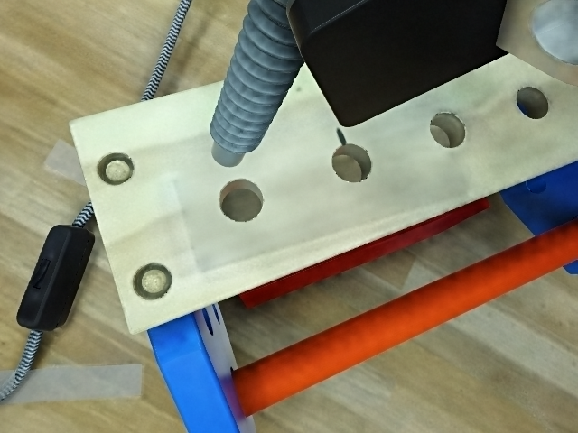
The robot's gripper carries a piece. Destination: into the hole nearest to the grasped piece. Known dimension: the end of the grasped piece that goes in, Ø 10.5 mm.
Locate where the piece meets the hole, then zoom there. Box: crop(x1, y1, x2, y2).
crop(90, 0, 400, 310)
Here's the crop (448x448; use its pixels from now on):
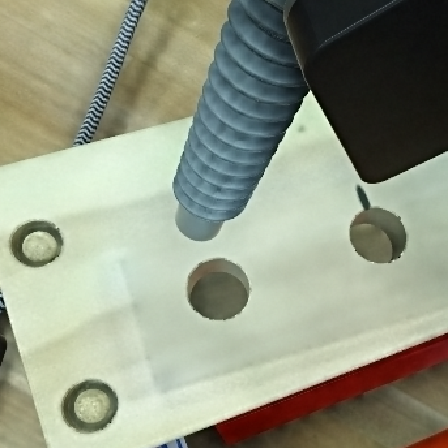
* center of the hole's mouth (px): (218, 288)
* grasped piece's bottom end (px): (197, 223)
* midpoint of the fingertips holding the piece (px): (302, 27)
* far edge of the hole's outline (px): (216, 258)
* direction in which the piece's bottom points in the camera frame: [-0.40, 0.41, 0.82]
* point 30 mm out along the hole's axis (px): (217, 242)

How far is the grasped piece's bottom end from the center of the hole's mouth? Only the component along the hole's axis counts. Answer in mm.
Unclear from nearly end-on: about 21 to 33 mm. A side view would settle it.
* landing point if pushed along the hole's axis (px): (204, 275)

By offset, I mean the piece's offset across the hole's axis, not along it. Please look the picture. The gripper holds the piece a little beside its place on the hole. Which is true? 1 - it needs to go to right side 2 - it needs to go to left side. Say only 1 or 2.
1

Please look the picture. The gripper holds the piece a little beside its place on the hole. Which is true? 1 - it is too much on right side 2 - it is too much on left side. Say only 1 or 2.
2

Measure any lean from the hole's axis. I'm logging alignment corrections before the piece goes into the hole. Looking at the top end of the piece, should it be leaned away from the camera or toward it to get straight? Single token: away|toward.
toward

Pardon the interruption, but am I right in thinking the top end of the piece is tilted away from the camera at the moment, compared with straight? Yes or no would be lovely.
Yes

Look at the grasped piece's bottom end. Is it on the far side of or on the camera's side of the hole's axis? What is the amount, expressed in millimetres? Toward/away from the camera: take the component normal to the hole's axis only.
3.4 mm to the far side

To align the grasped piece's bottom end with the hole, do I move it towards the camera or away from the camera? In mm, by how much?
3.4 mm towards

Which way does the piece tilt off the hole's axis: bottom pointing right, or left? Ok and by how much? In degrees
18° left

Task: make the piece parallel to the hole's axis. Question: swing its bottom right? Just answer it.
yes
